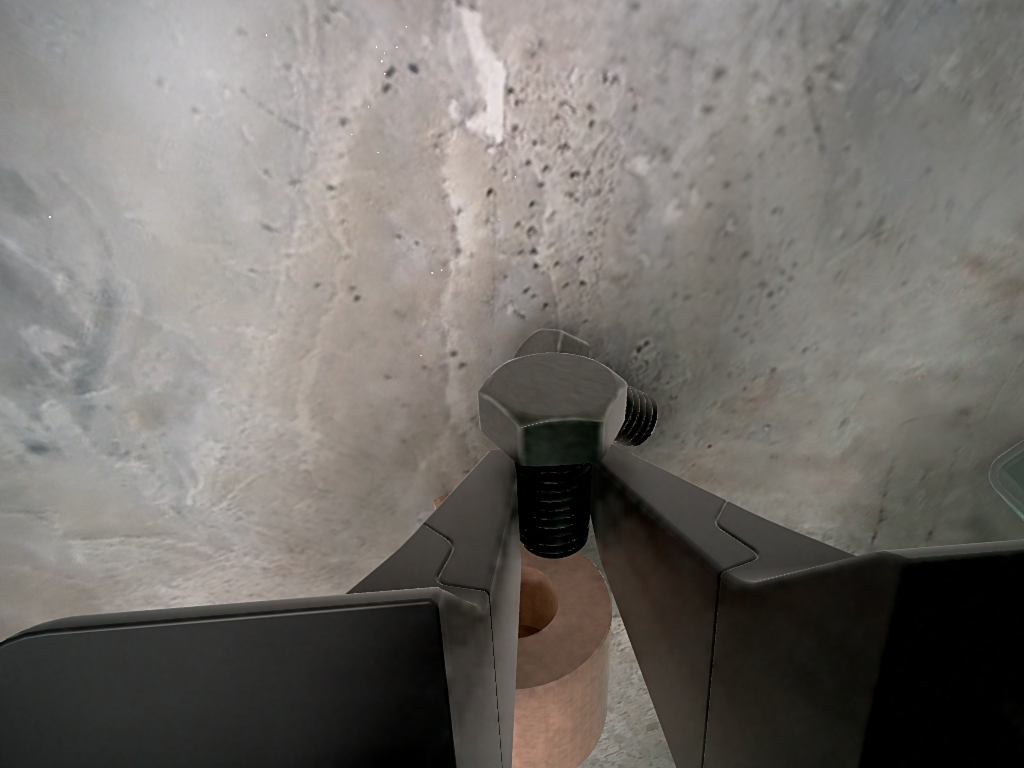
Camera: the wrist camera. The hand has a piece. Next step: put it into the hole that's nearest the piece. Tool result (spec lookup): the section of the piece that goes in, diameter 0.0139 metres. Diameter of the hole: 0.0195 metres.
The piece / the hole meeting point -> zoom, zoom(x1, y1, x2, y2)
zoom(310, 300, 730, 720)
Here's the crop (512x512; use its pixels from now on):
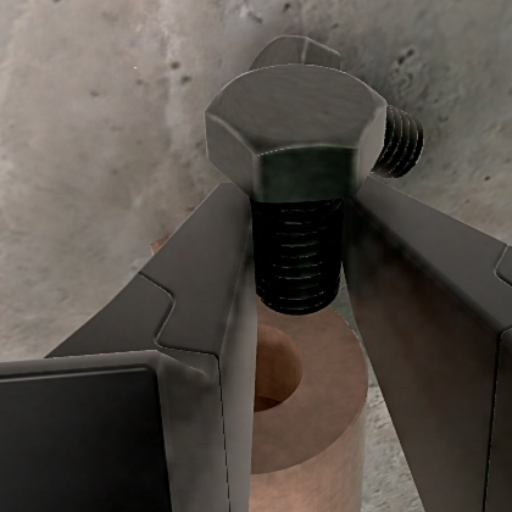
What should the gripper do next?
Shift the piece 9 mm left and 4 mm away from the camera. Then push it straight in.
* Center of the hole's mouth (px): [248, 365]
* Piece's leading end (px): [297, 286]
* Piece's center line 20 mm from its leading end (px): [297, 183]
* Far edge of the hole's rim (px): [248, 323]
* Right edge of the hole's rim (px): [303, 363]
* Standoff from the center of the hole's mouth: 22 mm
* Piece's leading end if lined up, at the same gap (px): [242, 270]
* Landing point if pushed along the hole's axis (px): [298, 382]
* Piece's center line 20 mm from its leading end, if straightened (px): [295, 182]
